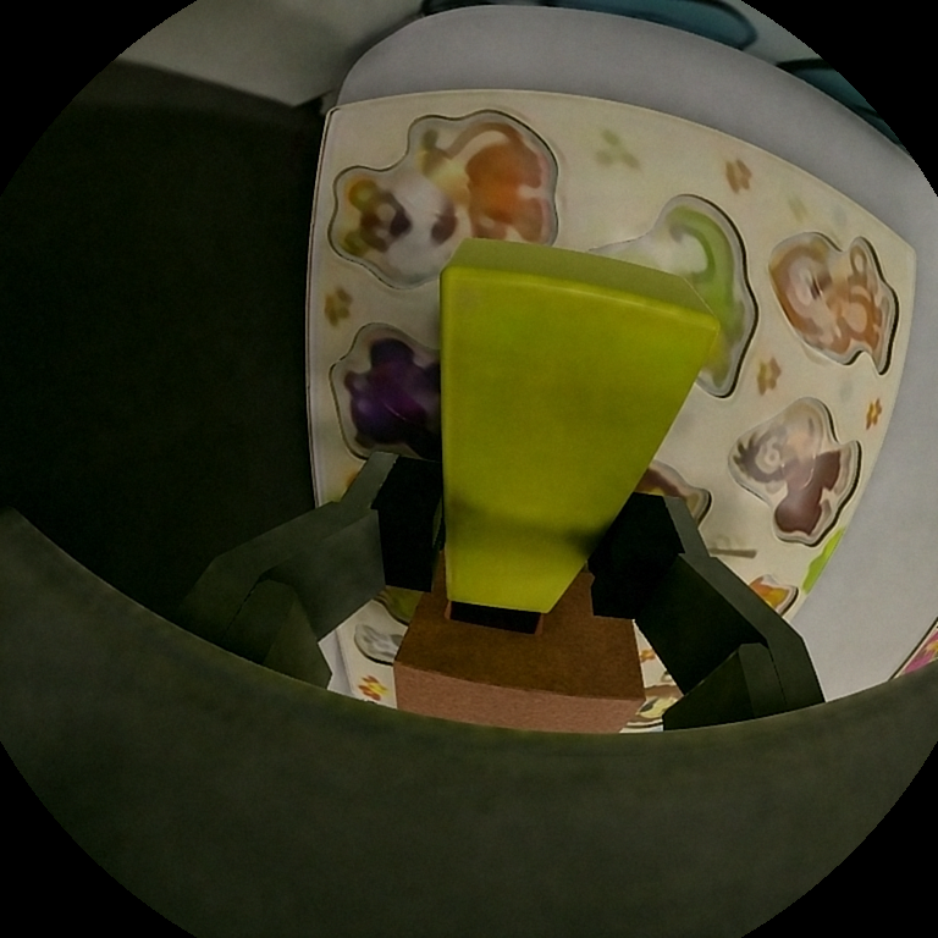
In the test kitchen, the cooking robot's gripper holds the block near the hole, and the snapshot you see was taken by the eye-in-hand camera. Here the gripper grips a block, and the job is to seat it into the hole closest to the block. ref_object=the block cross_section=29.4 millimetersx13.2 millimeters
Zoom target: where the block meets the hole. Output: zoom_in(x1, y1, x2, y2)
zoom_in(190, 200, 690, 700)
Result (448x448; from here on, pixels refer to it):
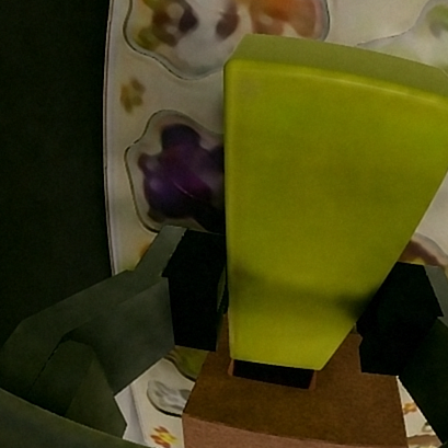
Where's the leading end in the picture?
(278, 347)
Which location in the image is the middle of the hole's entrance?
(273, 368)
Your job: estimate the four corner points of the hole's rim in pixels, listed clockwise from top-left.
(235, 347), (316, 361), (315, 390), (226, 374)
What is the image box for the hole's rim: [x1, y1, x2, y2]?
[226, 347, 316, 390]
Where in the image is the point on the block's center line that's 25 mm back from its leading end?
(289, 312)
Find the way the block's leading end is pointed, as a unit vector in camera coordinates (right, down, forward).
[-0.04, 0.63, 0.78]
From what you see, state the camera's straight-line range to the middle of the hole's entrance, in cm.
11.9 cm
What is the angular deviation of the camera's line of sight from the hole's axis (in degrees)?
44
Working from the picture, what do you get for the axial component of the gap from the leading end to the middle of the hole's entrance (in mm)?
12
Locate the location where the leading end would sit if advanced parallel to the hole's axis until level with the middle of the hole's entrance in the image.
(272, 371)
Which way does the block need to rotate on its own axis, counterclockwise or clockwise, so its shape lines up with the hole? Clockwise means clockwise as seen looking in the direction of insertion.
Clockwise
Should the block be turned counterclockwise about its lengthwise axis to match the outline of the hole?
No
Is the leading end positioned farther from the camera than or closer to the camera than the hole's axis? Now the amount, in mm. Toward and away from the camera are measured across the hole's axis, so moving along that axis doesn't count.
2 mm closer
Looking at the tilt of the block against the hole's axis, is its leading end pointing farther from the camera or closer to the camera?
Farther
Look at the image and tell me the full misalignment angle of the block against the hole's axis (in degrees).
26
